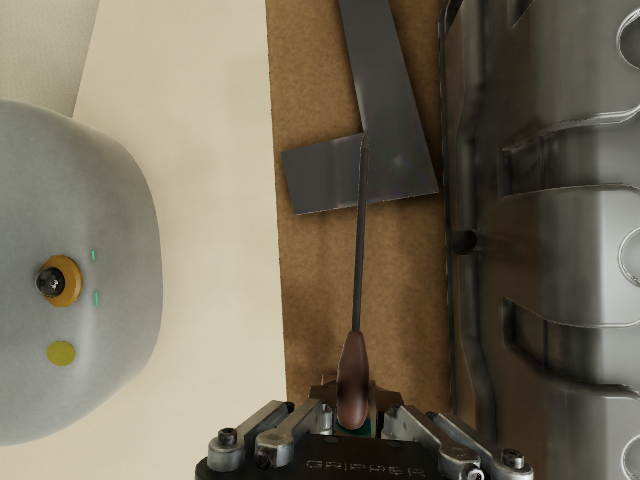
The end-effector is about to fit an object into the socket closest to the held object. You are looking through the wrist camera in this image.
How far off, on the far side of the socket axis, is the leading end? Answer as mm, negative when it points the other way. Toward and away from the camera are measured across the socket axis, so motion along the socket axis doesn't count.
-5.1
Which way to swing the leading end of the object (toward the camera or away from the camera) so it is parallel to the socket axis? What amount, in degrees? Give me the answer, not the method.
Away, 0.6 degrees
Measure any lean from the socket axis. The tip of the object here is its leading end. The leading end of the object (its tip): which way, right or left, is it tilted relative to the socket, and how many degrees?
Right, 4.7°
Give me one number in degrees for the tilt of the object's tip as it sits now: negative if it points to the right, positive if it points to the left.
-4.7°
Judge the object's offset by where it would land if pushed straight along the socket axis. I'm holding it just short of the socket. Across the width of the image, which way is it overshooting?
To the left.
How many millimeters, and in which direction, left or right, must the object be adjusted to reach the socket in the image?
2.5 mm, right
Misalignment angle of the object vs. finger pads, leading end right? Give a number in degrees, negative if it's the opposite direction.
-0.1
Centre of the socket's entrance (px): (355,423)
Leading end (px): (350,424)
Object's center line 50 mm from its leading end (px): (355,334)
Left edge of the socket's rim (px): (336,420)
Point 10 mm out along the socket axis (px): (357,406)
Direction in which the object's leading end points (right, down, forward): [-0.05, 1.00, 0.05]
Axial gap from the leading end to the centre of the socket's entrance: 1.8 mm
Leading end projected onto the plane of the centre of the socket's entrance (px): (350,427)
